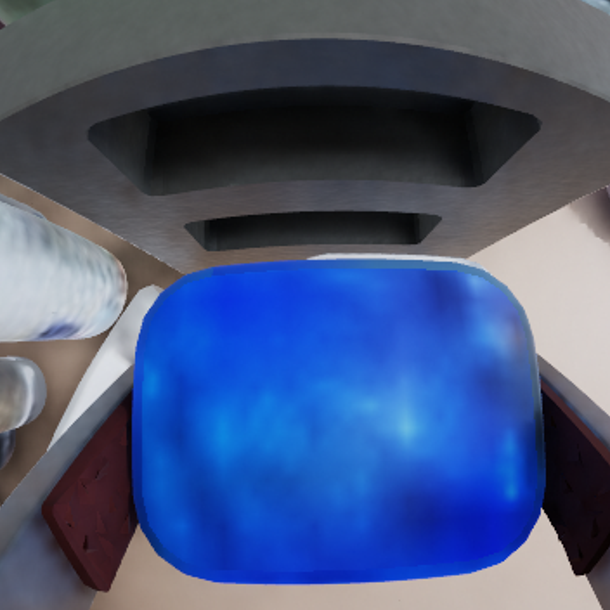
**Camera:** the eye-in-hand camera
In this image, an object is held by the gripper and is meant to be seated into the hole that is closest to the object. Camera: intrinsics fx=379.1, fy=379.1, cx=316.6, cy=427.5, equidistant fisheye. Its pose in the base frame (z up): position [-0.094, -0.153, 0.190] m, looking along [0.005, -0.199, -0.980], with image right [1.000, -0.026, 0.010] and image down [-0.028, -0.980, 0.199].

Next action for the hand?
Tilt the object's back end 14° away from the camera, pivoting on its leading end. Move the object 2 mm left and 13 mm towards the camera. Then push it straight in.
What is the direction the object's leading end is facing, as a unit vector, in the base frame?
[0.00, 0.97, -0.24]
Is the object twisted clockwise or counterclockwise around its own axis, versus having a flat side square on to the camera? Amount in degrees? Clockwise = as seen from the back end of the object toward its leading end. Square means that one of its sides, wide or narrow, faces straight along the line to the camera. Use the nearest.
Clockwise, 2°
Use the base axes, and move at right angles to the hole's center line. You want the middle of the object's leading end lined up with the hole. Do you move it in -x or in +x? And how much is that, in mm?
-x, 3 mm
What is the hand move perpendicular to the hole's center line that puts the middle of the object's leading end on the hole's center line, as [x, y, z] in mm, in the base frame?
[-2.6, 0.0, 13.4]
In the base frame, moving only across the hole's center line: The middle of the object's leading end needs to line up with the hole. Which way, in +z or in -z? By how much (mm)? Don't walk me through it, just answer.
+z, 13 mm
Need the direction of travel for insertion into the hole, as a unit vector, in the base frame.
[-0.01, 1.00, 0.00]
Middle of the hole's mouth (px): (315, 142)
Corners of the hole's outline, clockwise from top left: (73, 131), (555, 121), (477, 190), (150, 198)
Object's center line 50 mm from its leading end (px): (341, 562)
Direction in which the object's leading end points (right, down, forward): [-0.03, -1.00, 0.04]
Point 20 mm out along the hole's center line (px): (320, 253)
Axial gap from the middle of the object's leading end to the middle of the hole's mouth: 23 mm
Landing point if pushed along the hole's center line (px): (328, 175)
